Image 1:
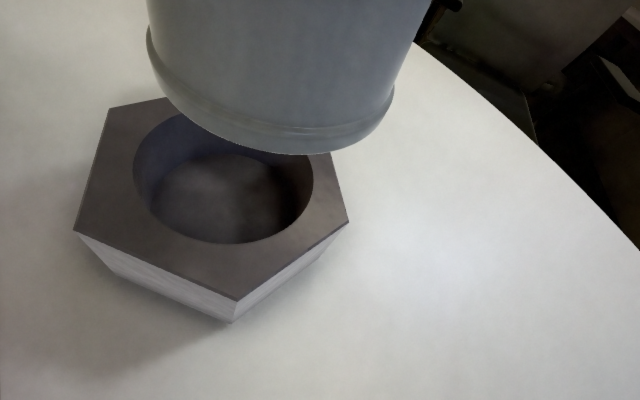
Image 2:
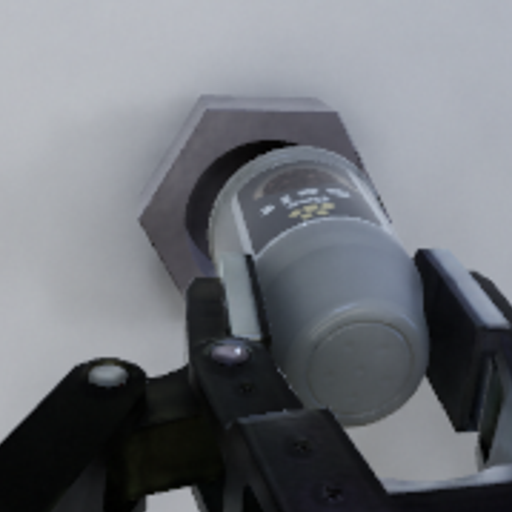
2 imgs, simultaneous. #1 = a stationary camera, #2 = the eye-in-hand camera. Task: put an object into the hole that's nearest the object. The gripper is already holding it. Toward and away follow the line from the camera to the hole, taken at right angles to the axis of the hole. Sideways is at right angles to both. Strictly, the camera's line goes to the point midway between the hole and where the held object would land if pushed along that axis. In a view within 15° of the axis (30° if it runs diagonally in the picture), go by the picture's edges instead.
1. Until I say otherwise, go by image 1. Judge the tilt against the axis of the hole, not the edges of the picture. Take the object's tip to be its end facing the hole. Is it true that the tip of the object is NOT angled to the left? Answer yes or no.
yes
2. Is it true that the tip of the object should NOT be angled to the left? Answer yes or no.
no
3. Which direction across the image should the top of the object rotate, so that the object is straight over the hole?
Right
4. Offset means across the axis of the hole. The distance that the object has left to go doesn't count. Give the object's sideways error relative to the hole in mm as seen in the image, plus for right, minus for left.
+7.8 mm
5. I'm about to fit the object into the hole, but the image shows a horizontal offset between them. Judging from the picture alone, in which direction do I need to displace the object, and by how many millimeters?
Left, 7.8 mm.
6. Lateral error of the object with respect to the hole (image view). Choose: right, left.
Right
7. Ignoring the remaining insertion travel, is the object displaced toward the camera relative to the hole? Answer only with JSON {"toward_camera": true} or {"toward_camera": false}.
{"toward_camera": true}
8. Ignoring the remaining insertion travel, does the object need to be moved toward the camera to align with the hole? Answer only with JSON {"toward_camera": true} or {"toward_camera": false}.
{"toward_camera": false}
